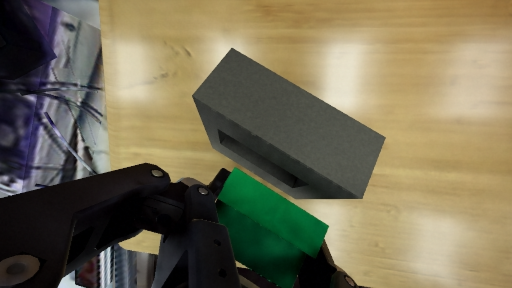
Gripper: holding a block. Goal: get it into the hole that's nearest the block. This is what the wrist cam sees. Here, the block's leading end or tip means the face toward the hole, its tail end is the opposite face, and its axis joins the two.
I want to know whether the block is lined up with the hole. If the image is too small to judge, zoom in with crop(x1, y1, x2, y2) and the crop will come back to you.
crop(180, 0, 460, 280)
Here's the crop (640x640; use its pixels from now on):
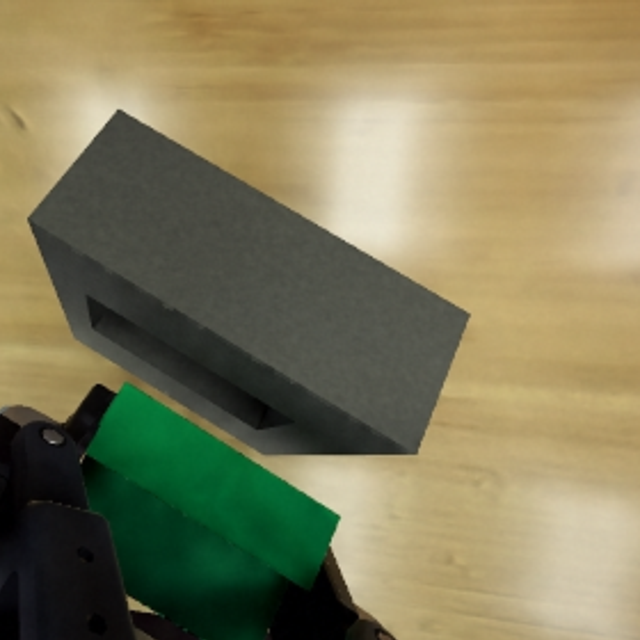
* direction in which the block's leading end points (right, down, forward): [0.50, -0.81, 0.30]
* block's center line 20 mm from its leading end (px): [181, 516]

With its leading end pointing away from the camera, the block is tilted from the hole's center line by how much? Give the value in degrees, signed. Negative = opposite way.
0

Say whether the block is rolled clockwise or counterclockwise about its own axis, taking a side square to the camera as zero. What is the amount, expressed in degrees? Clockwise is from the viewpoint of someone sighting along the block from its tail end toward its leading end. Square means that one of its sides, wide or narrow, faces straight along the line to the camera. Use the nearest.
clockwise, 15°

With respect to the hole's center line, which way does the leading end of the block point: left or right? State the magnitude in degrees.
0°

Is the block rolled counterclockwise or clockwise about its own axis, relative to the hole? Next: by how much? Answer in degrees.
clockwise, 5°
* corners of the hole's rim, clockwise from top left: [84, 293], [296, 422], [257, 430], [92, 329]
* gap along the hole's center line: 16.0 mm
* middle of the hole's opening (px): [180, 369]
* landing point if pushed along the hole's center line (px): [244, 398]
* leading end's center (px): [217, 448]

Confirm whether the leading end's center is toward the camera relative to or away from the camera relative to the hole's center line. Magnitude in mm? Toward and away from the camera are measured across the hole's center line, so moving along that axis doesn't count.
Hard to tell from this view: somewhere between 17.0 mm toward and 4.0 mm toward. A closer look or another angle would help.
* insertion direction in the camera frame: [0.51, -0.81, 0.30]
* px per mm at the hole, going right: 3.2
